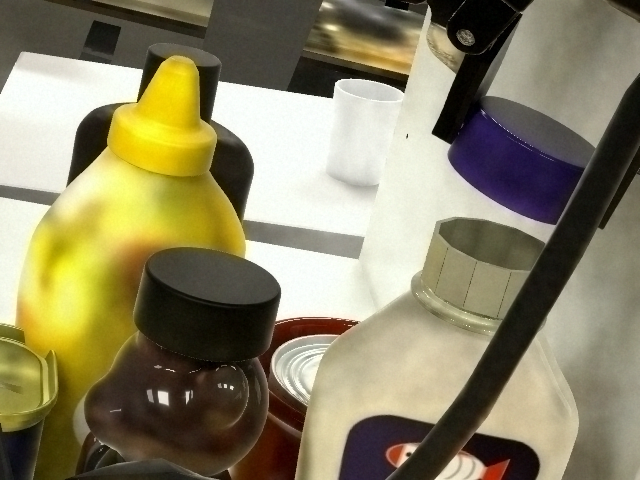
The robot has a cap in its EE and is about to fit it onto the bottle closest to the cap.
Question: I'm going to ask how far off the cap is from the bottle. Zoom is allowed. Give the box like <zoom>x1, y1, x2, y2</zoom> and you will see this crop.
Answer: <zoom>370, 70, 640, 340</zoom>
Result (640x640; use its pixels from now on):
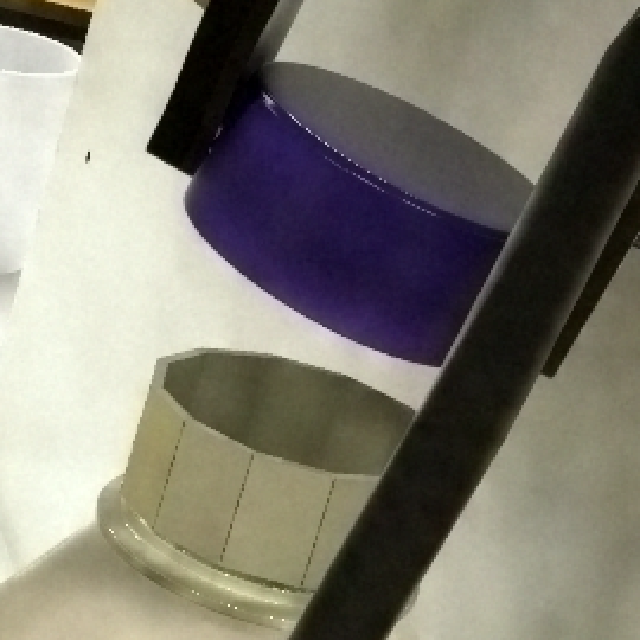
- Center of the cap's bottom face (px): (339, 278)
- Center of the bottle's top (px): (300, 412)
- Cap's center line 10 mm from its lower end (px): (380, 204)
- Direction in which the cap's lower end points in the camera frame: [-0.42, 0.83, 0.37]
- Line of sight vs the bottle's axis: 71°
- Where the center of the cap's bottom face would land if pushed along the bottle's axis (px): (302, 399)

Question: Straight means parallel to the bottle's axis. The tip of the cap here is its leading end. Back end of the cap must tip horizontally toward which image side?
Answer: Left

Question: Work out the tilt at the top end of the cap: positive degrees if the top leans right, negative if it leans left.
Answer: +11°

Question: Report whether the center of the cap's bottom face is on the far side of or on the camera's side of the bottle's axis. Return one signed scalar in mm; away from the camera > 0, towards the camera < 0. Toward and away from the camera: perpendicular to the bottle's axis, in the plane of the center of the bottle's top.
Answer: 4

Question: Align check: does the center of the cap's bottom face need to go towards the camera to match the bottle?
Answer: Yes
